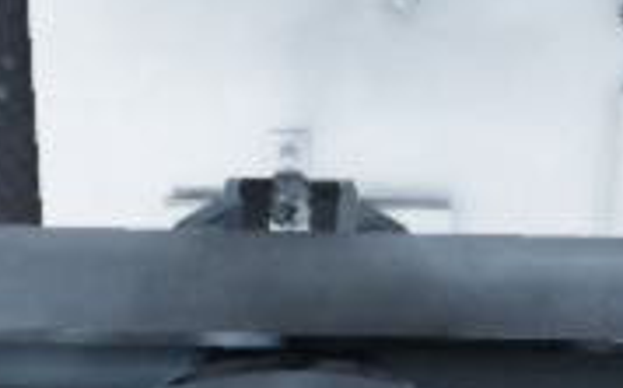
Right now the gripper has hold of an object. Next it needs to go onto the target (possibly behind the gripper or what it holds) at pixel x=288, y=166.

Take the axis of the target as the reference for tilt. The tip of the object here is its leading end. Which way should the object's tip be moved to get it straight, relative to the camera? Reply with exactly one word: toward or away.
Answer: away
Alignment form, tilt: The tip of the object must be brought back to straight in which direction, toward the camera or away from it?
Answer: The tip must be brought back 15° away from the camera.
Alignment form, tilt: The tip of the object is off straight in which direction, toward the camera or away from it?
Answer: The tip is off straight by 15° toward the camera.
